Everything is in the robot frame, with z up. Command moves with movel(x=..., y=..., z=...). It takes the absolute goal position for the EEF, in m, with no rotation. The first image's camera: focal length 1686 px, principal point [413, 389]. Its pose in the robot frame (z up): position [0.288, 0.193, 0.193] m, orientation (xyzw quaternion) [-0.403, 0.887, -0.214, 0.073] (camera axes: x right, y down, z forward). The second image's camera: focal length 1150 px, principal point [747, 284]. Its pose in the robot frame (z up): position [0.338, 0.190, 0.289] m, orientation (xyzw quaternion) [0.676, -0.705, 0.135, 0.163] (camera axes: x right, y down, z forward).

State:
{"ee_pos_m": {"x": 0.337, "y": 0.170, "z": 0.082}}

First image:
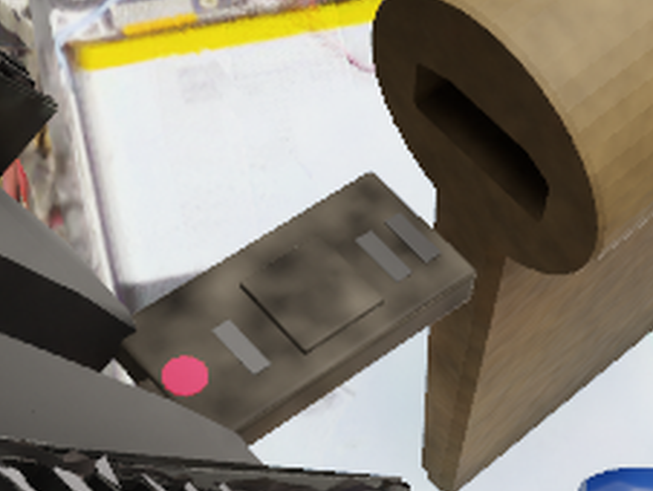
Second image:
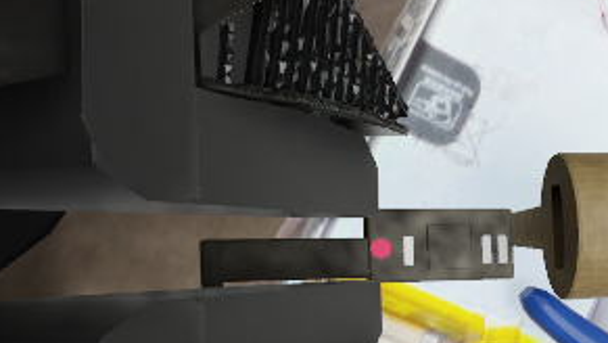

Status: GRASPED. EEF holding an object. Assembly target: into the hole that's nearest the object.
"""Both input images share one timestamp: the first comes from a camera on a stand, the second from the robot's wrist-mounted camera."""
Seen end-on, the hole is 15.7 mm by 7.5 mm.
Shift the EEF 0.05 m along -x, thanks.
movel(x=0.287, y=0.170, z=0.082)
